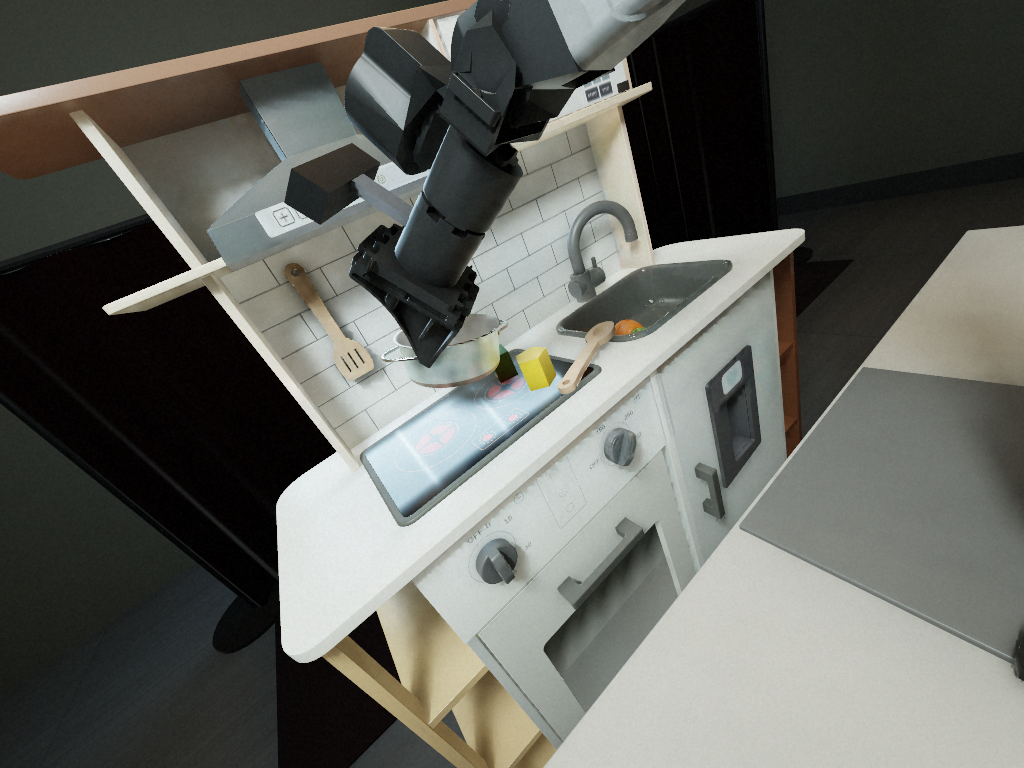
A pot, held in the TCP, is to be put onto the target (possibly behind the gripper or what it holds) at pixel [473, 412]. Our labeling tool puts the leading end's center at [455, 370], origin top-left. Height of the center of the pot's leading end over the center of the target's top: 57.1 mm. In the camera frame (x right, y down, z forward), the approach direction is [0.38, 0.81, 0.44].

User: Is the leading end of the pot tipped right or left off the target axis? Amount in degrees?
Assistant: left, 15°

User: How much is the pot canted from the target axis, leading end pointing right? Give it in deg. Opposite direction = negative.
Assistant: -15

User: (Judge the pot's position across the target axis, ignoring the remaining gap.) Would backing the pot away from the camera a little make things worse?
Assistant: Yes

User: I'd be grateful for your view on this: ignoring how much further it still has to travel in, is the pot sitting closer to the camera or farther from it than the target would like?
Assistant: farther

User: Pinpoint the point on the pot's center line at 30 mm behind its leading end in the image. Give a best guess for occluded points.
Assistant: [450, 347]

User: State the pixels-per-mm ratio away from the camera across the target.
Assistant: 0.4

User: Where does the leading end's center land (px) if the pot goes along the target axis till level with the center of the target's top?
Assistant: [475, 407]

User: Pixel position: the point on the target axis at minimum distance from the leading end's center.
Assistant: [453, 375]
